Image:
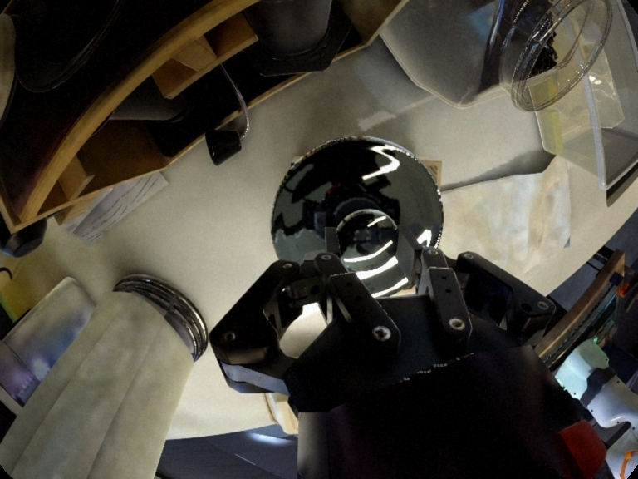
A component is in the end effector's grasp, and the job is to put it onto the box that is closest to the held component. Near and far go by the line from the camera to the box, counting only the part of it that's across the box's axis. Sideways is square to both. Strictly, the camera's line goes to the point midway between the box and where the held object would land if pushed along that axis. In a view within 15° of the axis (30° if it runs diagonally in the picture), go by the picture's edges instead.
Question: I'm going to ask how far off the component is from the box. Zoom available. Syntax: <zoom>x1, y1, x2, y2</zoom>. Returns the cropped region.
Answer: <zoom>150, 80, 450, 380</zoom>
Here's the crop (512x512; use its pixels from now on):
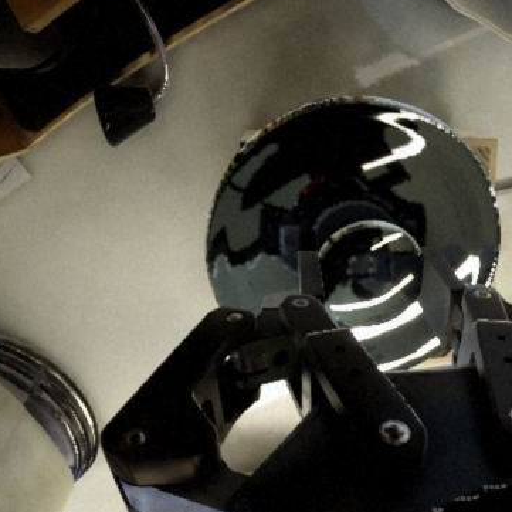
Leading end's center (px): (354, 243)
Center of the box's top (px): (374, 265)
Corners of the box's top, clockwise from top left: (235, 140), (499, 138), (473, 360), (253, 379)
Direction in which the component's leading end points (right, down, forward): [-0.01, -0.36, 0.93]
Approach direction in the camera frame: [-0.05, -0.38, 0.93]
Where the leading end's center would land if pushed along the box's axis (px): (344, 227)
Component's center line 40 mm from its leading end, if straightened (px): (375, 279)
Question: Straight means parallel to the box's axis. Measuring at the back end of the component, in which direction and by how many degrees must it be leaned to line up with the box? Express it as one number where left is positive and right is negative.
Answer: -2°
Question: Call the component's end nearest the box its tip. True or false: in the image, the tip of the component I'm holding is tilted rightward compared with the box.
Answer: True
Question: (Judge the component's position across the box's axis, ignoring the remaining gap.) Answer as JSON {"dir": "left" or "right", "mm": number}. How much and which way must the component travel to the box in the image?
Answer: {"dir": "right", "mm": 2.6}
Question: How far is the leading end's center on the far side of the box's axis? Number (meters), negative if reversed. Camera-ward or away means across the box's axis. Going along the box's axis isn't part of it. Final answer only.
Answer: -0.0257
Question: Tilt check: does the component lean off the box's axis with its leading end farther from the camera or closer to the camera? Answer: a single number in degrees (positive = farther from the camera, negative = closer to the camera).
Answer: 2
